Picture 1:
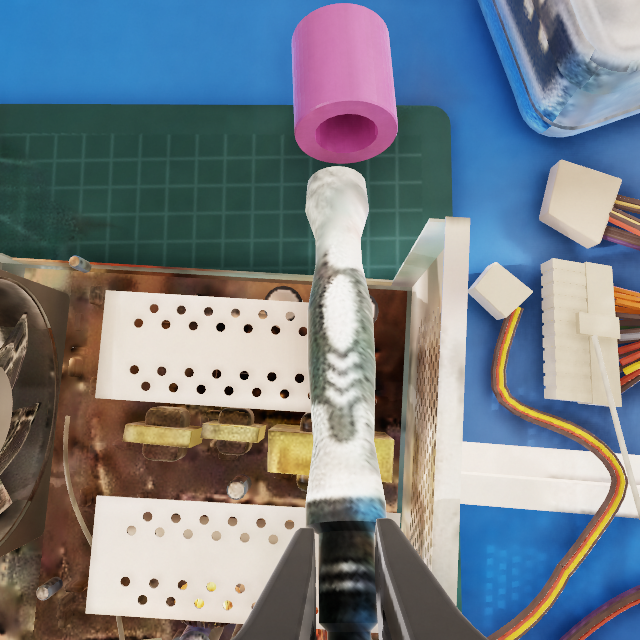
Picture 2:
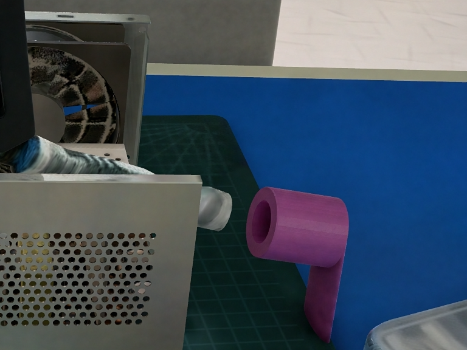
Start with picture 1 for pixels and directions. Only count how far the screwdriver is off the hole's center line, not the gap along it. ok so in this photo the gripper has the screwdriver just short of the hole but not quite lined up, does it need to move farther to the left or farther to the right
farther to the right

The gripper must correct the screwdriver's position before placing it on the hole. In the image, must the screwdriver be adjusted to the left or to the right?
To the right

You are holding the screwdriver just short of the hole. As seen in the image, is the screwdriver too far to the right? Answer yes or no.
No

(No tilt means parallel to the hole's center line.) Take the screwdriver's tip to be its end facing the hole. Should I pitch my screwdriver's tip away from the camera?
No.

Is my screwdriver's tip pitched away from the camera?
Yes.

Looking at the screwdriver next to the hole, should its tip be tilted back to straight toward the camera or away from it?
Its tip should be tilted back toward the camera.
